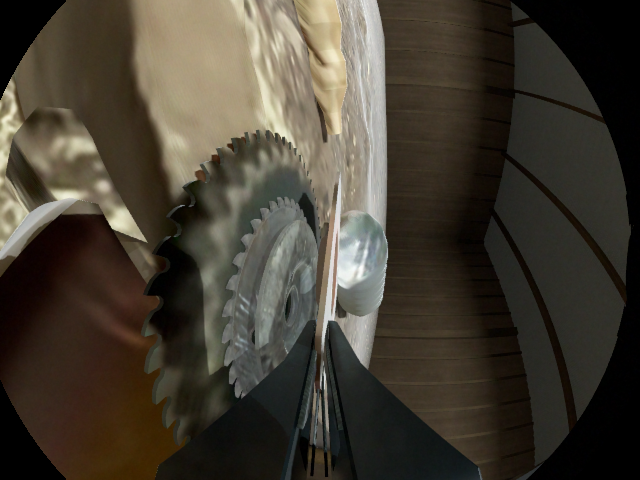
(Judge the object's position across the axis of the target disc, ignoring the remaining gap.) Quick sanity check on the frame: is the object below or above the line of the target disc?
Above
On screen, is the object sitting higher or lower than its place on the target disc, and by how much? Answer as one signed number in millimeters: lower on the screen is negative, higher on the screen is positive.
+18.8 mm
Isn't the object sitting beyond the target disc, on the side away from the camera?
Yes
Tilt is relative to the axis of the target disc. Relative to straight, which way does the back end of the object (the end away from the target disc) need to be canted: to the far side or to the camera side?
Camera side
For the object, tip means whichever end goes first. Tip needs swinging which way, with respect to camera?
Away from the camera.
